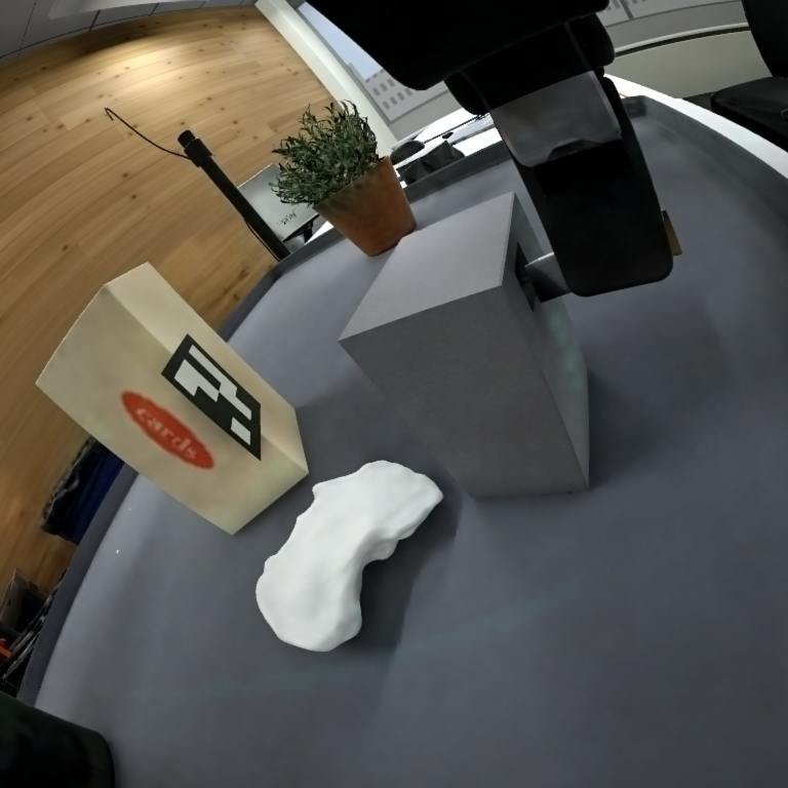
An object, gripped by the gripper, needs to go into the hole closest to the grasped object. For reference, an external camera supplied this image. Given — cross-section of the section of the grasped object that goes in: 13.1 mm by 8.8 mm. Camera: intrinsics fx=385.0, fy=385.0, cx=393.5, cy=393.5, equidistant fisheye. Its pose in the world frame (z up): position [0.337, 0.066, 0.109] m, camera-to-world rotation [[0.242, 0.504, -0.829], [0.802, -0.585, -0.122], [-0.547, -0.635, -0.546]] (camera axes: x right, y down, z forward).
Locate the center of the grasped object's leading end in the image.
(539, 279)
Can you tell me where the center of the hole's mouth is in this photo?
(525, 275)
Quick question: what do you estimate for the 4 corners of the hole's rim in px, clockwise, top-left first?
(517, 240), (535, 278), (533, 314), (514, 272)
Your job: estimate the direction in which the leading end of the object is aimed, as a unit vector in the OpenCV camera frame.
[-0.70, 0.22, 0.68]
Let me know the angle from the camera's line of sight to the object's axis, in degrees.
74
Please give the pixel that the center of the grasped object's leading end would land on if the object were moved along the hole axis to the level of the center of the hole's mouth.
(528, 282)
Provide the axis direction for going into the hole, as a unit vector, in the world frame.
[-0.60, -0.80, 0.00]
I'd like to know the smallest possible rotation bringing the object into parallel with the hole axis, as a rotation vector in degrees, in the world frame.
[-6, 4, 2]
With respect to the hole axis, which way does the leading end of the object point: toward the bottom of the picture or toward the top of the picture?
down
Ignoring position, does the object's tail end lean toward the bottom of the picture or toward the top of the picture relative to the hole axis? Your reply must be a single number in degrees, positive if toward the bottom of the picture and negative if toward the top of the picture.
-5
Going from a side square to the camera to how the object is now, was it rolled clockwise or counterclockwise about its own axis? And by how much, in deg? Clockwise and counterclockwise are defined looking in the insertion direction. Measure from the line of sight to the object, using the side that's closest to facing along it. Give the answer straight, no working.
5 degrees counterclockwise
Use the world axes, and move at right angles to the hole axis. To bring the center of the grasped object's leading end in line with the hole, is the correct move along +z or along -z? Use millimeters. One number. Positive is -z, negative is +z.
-1.8
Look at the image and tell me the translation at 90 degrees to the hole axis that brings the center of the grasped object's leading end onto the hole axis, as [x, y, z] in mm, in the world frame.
[-0.3, 0.2, 1.8]
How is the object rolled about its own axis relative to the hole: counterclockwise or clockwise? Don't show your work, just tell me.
clockwise
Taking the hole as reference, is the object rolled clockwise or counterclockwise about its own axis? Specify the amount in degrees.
23 degrees clockwise
